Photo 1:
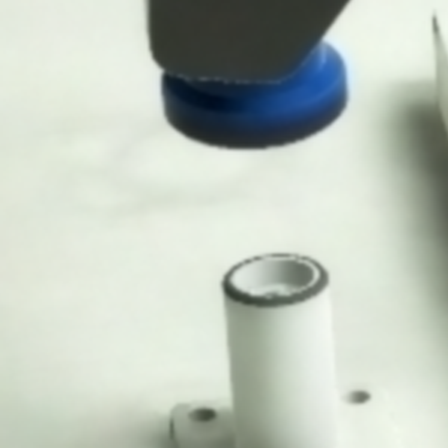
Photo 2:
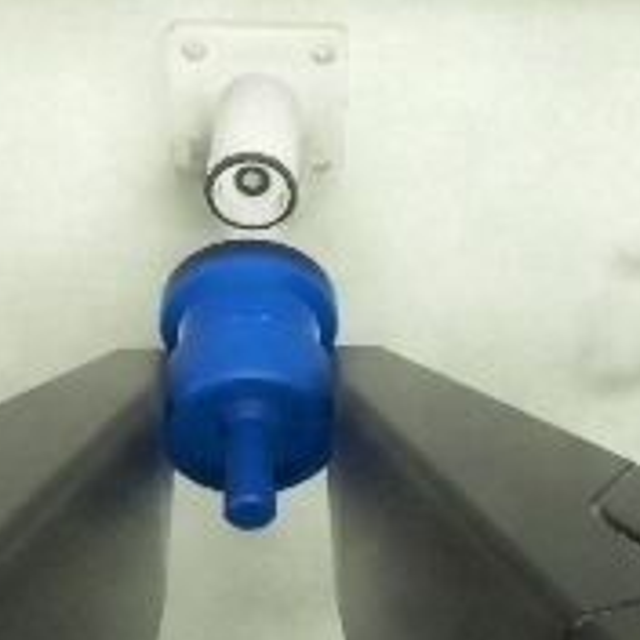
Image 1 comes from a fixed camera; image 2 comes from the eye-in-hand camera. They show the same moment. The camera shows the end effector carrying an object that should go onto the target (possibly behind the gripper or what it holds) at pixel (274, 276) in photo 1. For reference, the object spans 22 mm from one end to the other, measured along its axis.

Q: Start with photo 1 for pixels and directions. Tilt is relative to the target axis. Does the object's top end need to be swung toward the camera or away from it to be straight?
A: The top end needs to be swung away from the camera.

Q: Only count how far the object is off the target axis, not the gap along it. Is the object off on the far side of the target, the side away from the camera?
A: No

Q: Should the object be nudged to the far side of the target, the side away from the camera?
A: Yes

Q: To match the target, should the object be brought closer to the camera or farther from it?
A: Farther
